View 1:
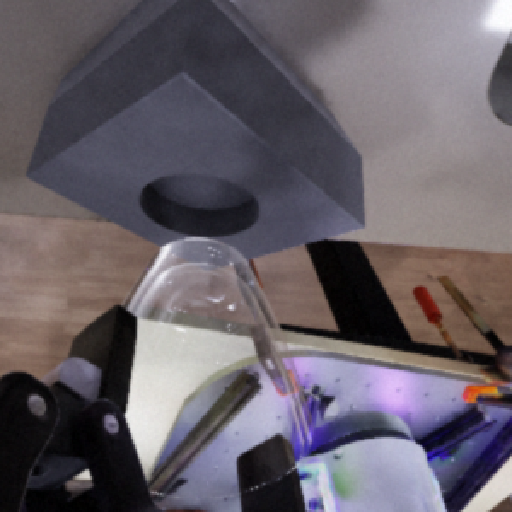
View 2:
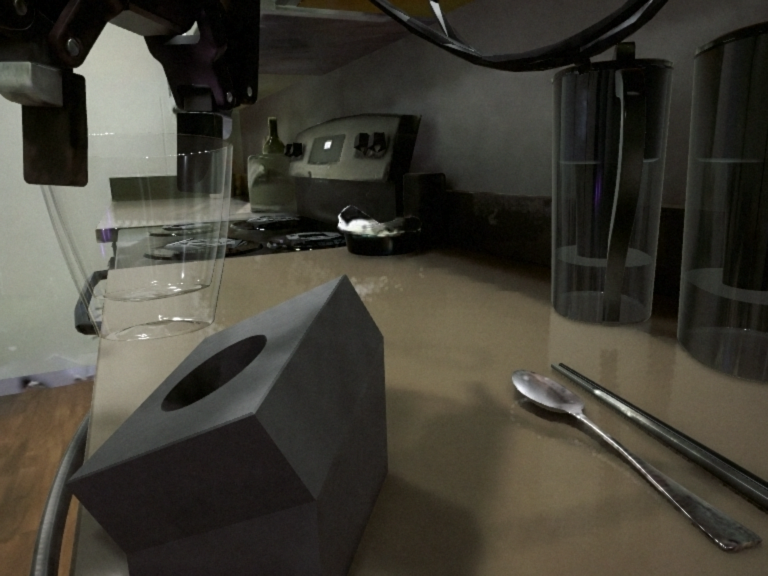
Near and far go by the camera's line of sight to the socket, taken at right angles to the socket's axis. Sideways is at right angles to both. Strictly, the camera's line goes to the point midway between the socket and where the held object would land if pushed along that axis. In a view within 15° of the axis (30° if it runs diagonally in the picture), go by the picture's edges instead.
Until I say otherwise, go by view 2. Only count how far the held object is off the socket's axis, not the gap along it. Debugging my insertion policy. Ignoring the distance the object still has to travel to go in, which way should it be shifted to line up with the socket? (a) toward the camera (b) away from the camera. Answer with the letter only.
b

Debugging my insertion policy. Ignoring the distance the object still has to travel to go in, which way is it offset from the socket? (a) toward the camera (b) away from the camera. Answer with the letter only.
a

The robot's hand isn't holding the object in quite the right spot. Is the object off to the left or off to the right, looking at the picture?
It's off to the left.

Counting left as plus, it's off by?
9.1 mm

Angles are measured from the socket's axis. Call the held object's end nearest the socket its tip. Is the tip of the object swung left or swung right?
It's swung left.

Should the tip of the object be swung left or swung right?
It should be swung right.

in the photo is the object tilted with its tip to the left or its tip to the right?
left
